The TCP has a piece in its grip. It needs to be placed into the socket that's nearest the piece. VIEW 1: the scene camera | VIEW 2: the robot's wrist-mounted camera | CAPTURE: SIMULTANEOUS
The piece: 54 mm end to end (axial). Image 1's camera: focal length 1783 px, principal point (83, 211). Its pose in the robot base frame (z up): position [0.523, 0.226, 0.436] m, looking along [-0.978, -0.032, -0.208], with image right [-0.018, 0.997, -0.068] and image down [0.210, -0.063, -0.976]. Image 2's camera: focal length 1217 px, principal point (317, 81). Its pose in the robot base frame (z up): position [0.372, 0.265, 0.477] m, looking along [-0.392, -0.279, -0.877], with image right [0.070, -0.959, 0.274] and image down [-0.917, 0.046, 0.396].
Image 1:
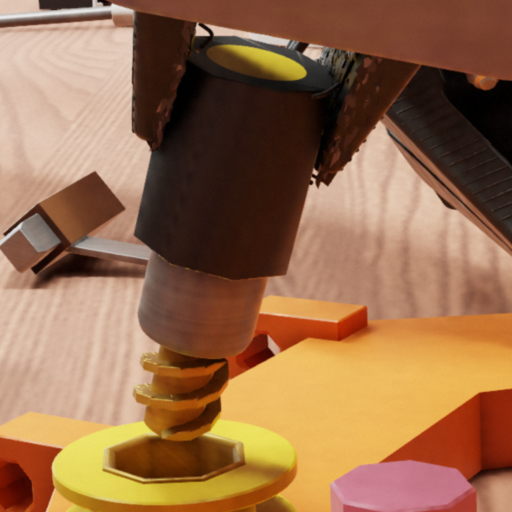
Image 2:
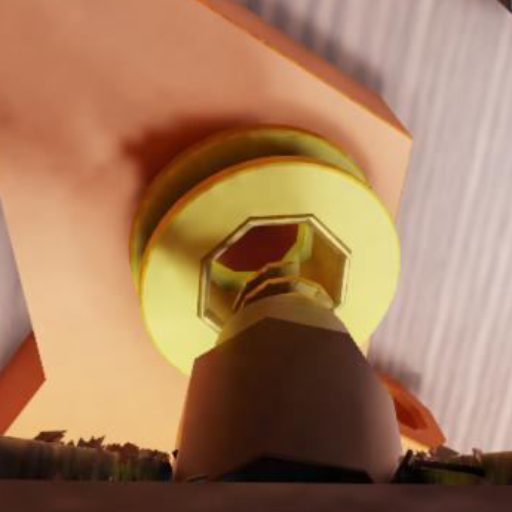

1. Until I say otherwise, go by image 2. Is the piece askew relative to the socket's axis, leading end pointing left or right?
Right

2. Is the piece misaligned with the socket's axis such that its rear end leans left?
Yes

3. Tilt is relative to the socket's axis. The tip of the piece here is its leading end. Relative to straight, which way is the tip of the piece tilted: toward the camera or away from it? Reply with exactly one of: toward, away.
away

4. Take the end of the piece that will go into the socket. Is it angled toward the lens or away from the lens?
Away from the lens
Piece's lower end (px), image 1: (171, 425)
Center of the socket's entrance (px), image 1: (174, 454)
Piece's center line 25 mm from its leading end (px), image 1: (209, 263)
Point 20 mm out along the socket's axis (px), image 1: (165, 315)
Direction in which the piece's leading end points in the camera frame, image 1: [-0.18, 0.91, 0.37]
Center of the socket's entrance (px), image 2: (274, 284)
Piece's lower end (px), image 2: (284, 303)
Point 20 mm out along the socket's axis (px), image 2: (318, 381)
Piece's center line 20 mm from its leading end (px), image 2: (284, 379)
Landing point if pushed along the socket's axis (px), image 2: (275, 285)
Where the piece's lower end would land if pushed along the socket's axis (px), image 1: (173, 454)

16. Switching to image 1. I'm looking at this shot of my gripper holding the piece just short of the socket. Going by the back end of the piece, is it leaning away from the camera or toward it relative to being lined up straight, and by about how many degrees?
Toward the camera, 10.1°

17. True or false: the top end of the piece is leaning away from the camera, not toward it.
False
